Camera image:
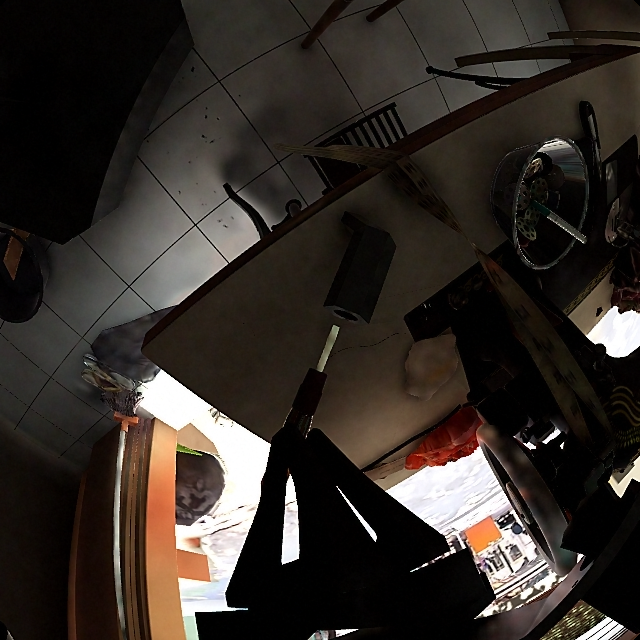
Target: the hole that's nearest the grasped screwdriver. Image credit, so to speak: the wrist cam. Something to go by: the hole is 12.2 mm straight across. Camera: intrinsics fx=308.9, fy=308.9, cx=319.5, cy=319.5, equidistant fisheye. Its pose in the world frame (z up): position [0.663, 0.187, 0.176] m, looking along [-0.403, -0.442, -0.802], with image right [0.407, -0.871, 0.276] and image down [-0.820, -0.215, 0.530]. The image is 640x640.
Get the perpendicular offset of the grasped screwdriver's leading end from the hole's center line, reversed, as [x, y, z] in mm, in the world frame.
[-0.8, -2.7, -0.2]
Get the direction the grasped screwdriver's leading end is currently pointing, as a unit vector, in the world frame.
[0.86, -0.17, -0.48]
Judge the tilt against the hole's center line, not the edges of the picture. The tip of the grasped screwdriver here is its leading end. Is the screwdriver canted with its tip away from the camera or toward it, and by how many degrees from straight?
Tip toward the camera, 4°
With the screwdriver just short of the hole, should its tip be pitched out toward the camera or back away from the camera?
Back away from the camera
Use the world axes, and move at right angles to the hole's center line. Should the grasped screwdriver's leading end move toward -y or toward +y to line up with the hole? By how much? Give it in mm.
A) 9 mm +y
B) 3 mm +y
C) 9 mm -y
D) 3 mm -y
D
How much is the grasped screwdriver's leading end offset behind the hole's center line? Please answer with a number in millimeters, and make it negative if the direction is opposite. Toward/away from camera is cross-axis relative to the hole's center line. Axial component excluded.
-2
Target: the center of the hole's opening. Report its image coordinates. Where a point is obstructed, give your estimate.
(345, 315)
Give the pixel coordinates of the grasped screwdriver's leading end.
(336, 326)
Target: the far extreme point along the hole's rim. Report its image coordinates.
(344, 317)
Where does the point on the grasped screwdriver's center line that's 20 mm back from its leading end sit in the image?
(320, 366)
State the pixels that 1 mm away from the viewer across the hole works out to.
0.5
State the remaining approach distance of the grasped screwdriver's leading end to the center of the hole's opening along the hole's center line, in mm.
7 mm
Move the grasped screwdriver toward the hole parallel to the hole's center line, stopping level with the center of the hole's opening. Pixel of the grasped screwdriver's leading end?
(341, 312)
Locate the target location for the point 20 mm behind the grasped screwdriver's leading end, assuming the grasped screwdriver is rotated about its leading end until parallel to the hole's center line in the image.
(320, 366)
